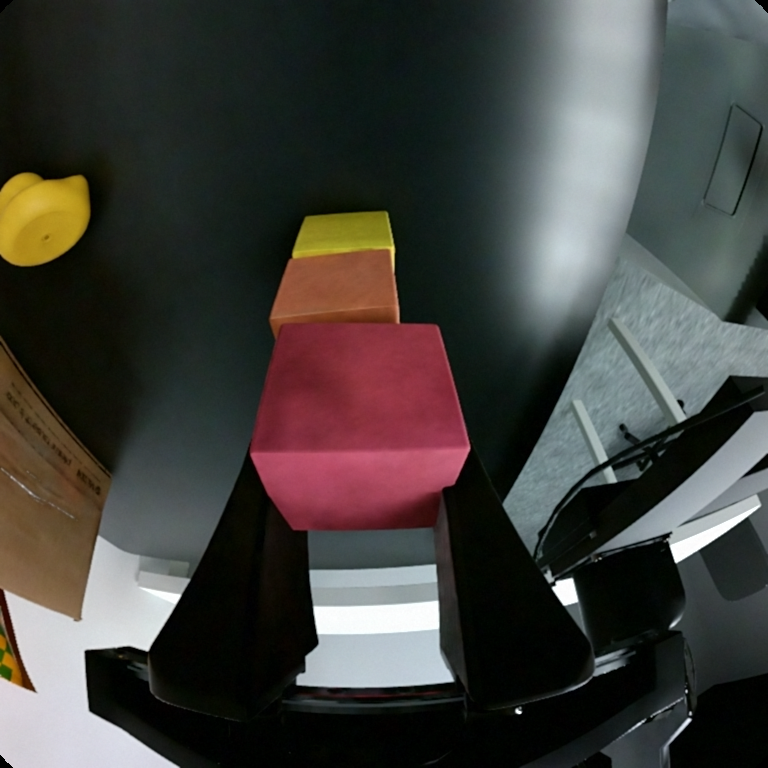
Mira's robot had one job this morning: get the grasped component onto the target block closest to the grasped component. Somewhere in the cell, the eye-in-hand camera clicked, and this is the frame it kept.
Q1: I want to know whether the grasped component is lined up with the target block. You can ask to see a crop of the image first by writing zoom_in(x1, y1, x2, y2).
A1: zoom_in(190, 210, 550, 570)
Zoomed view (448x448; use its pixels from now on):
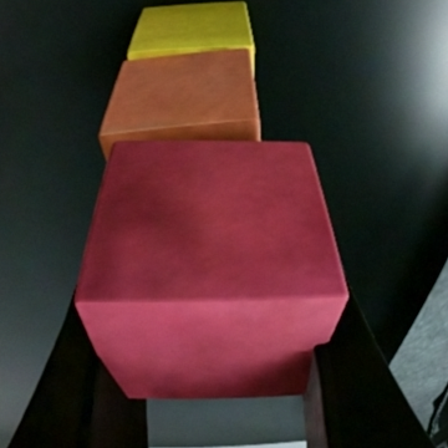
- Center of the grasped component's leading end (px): (209, 206)
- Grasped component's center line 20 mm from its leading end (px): (209, 285)
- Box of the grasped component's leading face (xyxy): [111, 138, 309, 258]
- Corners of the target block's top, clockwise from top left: (95, 135), (260, 118), (265, 232), (132, 242)
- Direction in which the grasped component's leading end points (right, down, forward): [-0.05, -0.72, 0.69]
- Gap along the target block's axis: 11.1 mm
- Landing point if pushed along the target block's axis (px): (209, 170)

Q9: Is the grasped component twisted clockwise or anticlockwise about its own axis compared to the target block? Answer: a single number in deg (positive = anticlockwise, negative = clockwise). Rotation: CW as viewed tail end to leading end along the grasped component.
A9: -7

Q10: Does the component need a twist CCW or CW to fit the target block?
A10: It needs a 7° twist CCW.

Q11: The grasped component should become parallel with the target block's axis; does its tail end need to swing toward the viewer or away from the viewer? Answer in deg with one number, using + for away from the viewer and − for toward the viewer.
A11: 0

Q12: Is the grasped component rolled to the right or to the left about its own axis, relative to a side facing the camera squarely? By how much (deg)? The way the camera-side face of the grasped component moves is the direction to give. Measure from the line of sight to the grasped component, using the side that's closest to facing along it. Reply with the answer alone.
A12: 0 deg

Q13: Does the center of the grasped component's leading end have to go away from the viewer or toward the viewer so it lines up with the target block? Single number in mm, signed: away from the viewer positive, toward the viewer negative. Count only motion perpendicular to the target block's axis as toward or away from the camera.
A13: 5.5

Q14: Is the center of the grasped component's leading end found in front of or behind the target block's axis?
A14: In front

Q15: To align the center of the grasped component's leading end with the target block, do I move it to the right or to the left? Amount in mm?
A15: 4.9 mm left

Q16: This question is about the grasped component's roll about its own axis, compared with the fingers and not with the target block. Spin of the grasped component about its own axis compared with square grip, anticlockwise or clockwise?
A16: Clockwise
